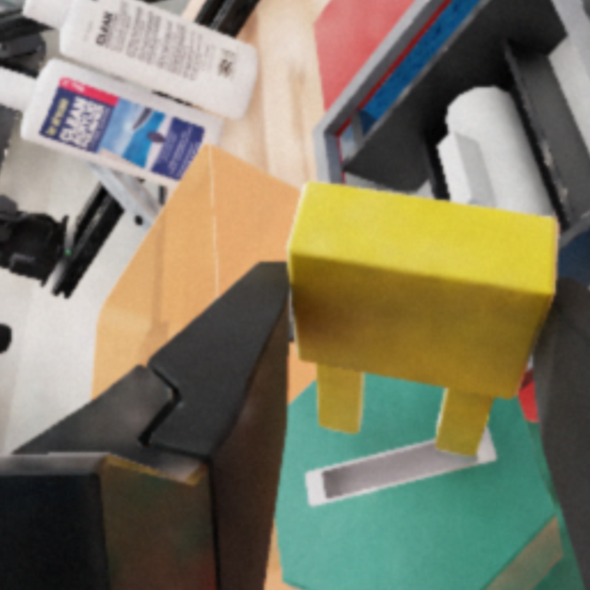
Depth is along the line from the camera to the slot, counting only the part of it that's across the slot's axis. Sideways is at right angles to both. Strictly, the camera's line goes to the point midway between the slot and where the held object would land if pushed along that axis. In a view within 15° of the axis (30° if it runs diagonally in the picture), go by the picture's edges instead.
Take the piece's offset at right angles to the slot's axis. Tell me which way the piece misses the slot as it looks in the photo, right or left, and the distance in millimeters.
Right, 2.1 millimeters
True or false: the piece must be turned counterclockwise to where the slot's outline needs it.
True
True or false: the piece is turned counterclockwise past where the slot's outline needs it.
False
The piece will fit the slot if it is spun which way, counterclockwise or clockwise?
counterclockwise
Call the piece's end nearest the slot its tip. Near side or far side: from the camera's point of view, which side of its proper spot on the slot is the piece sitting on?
Far side
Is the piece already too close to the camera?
No
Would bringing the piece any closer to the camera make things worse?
No
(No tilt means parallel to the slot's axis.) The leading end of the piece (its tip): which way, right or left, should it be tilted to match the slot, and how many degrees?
Right, 13.4°
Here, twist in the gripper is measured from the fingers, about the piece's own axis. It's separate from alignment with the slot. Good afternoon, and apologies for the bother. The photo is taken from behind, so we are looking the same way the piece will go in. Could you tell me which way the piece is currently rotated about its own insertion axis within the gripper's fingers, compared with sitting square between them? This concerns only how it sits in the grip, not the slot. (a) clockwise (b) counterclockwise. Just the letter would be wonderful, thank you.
a
